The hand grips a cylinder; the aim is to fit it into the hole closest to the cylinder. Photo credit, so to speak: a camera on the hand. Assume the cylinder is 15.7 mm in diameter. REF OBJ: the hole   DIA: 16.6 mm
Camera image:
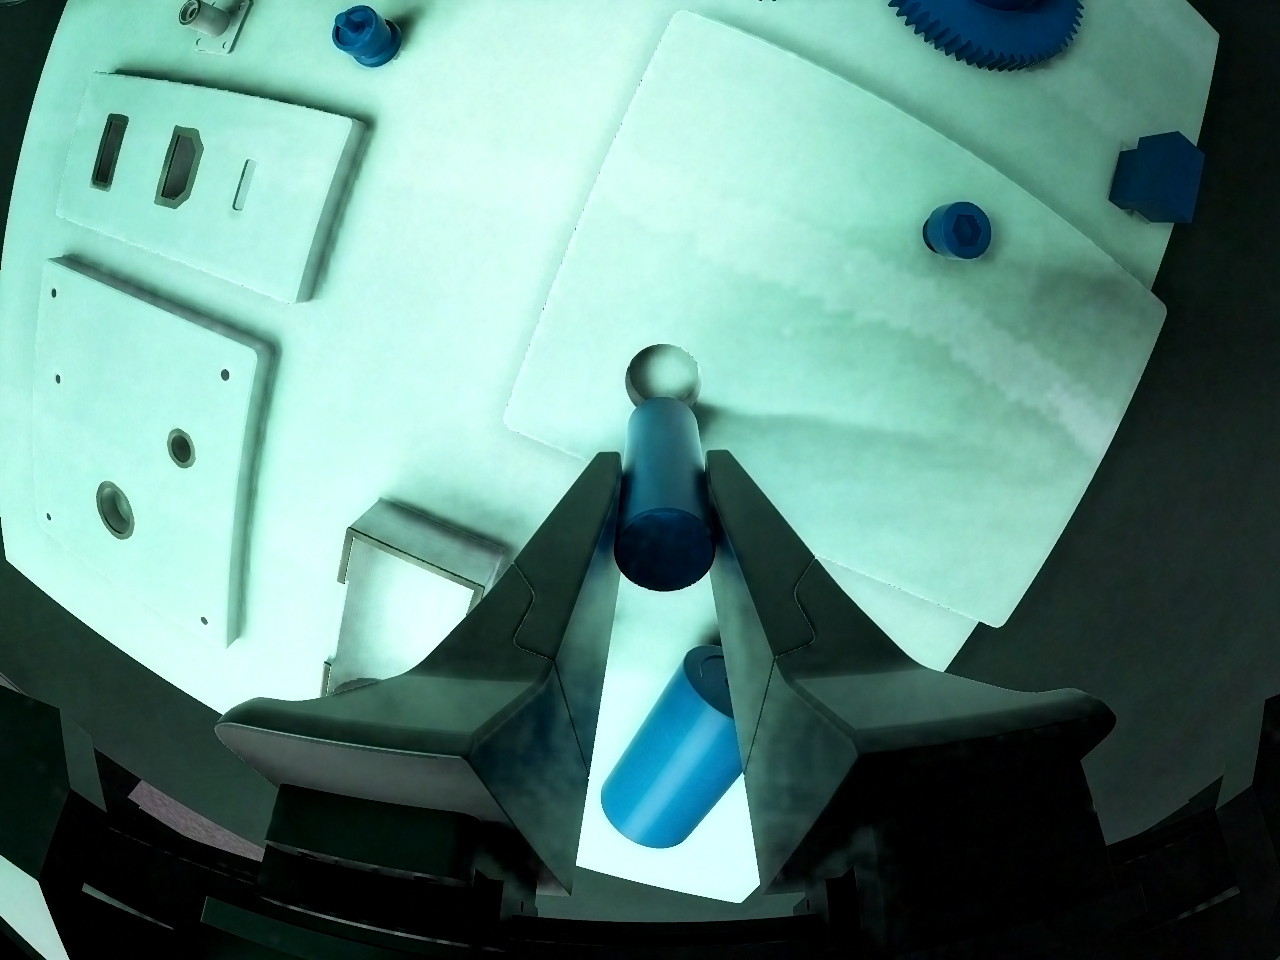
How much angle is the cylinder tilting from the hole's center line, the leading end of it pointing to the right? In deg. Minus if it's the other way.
-0.7
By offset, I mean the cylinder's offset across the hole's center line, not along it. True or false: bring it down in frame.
False
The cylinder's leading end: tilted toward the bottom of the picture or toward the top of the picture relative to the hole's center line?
up
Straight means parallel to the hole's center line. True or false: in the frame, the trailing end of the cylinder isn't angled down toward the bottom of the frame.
False
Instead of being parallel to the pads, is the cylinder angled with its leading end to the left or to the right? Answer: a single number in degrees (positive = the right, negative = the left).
-0.3
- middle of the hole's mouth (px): (663,381)
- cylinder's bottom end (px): (662,428)
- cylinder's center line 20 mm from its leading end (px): (663,468)
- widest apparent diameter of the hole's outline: 76 px
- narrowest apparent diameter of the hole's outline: 73 px
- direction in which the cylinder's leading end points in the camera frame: [0.03, -0.46, 0.89]
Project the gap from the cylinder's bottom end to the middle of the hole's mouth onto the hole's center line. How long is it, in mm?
Can't tell exactly when looking along the axis: probably 0 to 12 mm. A look from the side would help.
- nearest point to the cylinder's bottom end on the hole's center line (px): (663,382)
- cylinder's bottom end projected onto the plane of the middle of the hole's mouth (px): (662,427)
